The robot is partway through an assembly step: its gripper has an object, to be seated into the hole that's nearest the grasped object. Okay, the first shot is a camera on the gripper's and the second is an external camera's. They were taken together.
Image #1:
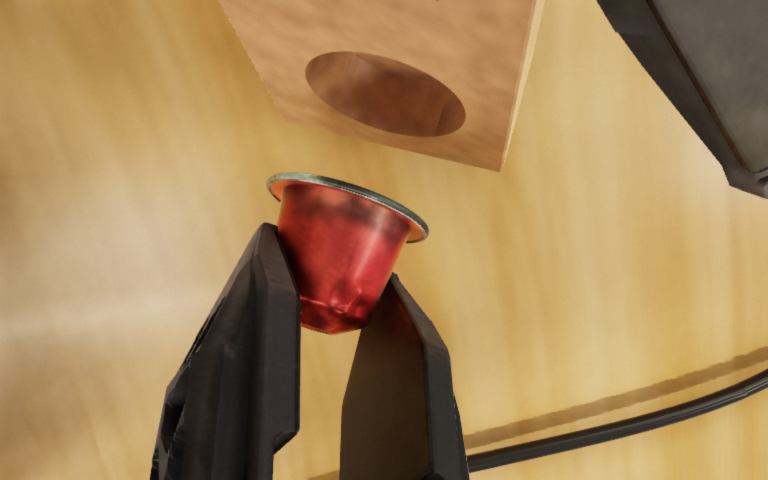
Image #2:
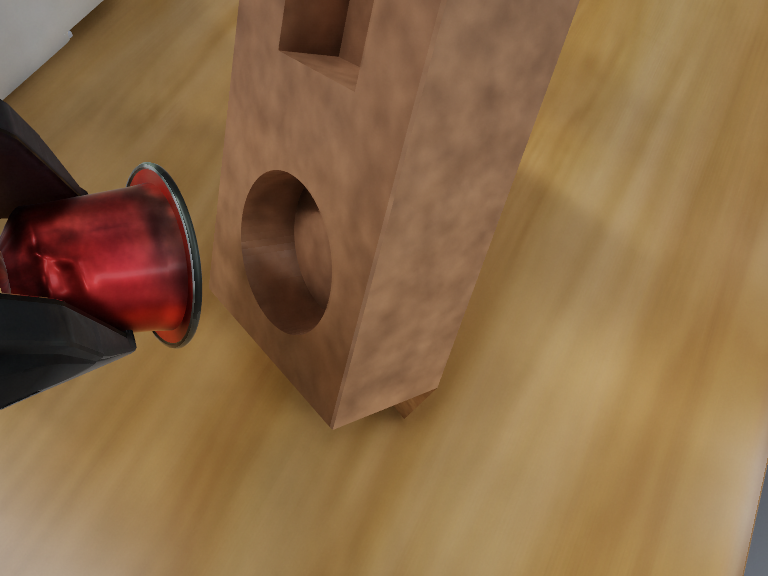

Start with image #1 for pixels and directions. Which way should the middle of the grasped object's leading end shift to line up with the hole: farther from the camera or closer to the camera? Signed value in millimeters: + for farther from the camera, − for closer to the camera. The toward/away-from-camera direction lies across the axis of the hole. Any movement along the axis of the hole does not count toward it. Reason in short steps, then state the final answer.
Image #1: leading end at (348, 206), hole at (384, 98)
Image #2: leading end at (163, 256), hole at (282, 254)
Let g be the gap along the axis, d the offset away from image #1's camera, and s the offset to the right in image #1
s ≈ -0.4 mm
In image #1 it looks 24.5 mm out along the axis: 0.91 g + 0.41 d = 24.5
In image #2 it looks -3.1 mm across the axis (down is positive): 0.68 d + 0.73 s = -3.1
Solving: g = 28.8 mm, d = -4.1 mm
Answer: 4.1
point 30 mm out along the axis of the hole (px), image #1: (347, 216)
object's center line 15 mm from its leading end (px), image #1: (327, 271)
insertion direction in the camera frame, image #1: [0.28, -0.93, 0.23]
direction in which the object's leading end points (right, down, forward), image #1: [0.29, -0.93, 0.22]
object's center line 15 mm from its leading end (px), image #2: (82, 267)
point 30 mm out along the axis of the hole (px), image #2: (154, 273)
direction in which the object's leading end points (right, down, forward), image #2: [0.75, -0.17, 0.64]
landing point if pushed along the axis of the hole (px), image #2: (285, 240)
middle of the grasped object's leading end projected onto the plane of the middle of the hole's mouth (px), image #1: (385, 90)
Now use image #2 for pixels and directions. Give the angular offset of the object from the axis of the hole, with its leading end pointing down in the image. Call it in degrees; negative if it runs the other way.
0
